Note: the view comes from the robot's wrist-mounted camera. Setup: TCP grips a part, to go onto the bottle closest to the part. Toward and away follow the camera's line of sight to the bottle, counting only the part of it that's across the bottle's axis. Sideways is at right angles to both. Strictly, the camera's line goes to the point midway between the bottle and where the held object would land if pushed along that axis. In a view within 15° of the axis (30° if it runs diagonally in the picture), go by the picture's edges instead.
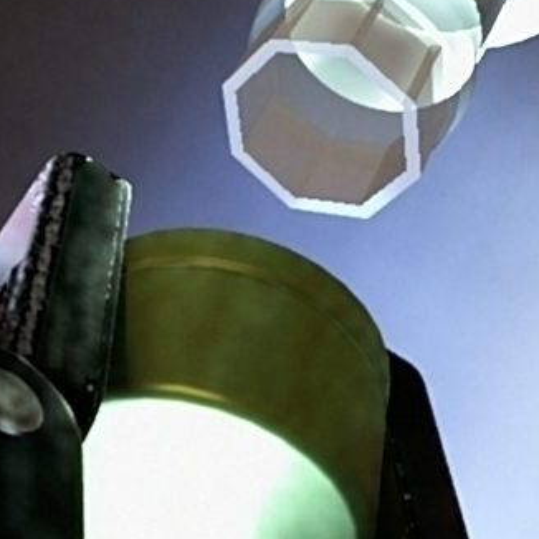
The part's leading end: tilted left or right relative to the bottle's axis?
left
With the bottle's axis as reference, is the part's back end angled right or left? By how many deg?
right, 12°
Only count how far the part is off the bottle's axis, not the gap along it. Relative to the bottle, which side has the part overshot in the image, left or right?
Right
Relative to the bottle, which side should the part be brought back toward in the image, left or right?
Left
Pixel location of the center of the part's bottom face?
(222, 352)
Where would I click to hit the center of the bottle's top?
(319, 130)
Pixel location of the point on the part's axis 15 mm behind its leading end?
(187, 506)
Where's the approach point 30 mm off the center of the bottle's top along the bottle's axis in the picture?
(213, 314)
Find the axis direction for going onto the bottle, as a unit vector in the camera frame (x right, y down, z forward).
[0.41, -0.41, 0.81]
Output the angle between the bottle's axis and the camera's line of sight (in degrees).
37°
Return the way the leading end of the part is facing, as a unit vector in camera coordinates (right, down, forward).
[0.22, -0.50, 0.84]
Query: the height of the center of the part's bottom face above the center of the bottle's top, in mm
33.4 mm
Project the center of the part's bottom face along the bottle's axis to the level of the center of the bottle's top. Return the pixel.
(338, 138)
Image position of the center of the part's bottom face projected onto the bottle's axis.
(198, 340)
